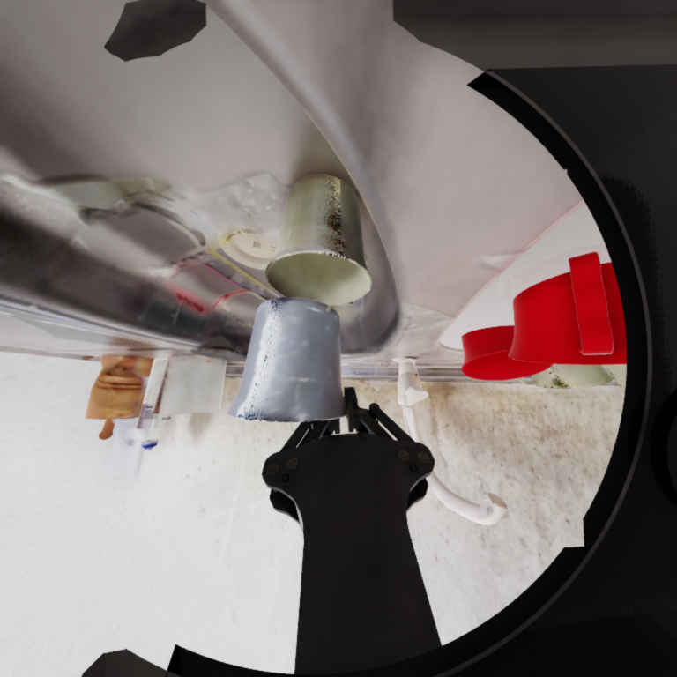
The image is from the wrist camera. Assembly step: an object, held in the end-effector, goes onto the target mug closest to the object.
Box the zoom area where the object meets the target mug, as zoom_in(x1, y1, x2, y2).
zoom_in(170, 160, 450, 440)
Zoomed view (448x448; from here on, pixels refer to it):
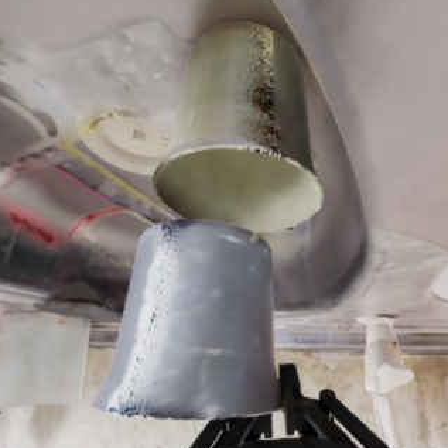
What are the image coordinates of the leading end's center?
(208, 239)
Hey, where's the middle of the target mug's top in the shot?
(239, 200)
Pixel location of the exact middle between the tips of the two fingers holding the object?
(273, 368)
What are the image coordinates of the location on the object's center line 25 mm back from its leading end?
(205, 284)
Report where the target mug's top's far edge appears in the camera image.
(234, 232)
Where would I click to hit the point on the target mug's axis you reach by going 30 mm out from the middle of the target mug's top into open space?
(236, 253)
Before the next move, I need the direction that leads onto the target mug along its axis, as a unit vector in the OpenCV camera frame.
[0.03, -0.97, 0.24]
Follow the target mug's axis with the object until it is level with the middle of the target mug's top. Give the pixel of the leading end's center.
(211, 207)
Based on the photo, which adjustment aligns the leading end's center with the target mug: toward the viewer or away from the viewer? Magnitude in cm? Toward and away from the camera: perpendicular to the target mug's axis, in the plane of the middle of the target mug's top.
1.12 cm toward
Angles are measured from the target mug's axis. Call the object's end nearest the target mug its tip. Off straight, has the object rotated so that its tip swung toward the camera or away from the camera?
Toward the camera
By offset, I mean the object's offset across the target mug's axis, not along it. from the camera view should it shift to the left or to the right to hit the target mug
to the right
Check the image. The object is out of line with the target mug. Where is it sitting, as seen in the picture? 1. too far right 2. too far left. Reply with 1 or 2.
2
